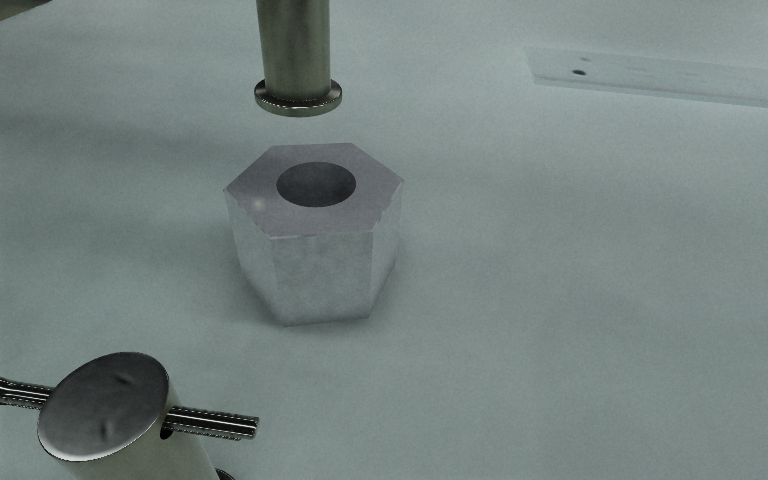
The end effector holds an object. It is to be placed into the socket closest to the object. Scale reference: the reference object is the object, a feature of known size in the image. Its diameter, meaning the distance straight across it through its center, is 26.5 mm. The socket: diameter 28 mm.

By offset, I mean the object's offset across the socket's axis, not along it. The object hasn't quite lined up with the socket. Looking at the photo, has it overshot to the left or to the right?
It has overshot to the left.

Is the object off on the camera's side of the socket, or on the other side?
the other side

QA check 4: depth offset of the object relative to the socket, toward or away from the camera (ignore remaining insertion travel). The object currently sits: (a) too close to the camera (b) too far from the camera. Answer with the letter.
b

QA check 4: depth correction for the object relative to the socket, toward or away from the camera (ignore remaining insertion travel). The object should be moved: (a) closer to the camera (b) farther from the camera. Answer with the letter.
a
